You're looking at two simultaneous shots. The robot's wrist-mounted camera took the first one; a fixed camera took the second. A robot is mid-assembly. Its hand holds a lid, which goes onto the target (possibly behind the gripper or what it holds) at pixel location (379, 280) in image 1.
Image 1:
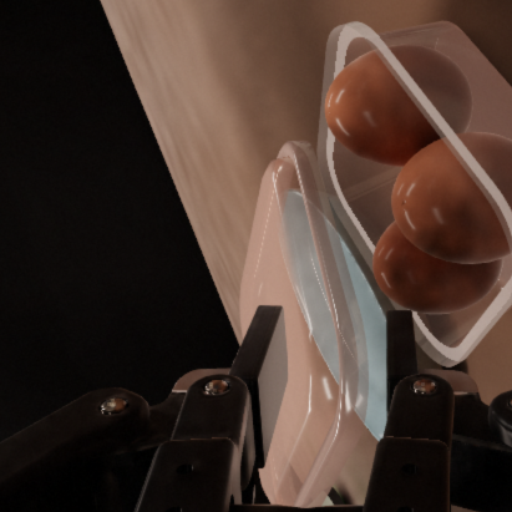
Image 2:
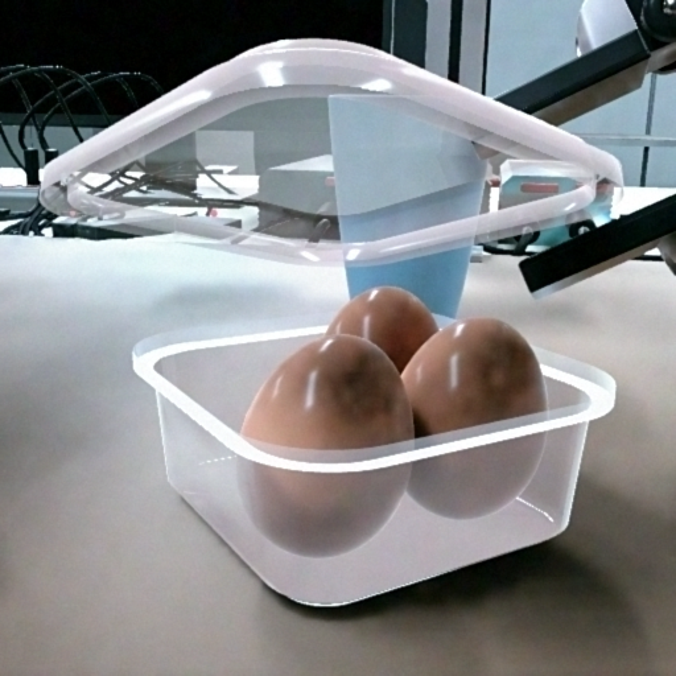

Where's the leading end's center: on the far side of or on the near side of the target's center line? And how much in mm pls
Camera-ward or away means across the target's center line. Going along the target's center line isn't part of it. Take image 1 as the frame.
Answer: 4.3 mm to the far side

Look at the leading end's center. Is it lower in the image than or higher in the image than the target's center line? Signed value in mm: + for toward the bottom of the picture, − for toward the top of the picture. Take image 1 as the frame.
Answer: 2.6
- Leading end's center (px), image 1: [301, 326]
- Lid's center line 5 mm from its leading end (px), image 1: [287, 327]
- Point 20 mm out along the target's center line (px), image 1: [328, 304]
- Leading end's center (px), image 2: [326, 205]
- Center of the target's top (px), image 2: [340, 338]
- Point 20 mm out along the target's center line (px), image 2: [342, 252]
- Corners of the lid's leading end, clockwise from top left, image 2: [5, 209], [296, 54], [667, 202], [340, 274]
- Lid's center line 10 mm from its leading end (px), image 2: [327, 161]
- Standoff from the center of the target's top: 30.6 mm
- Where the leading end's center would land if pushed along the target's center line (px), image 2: [324, 341]
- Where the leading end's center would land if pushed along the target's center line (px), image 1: [379, 288]
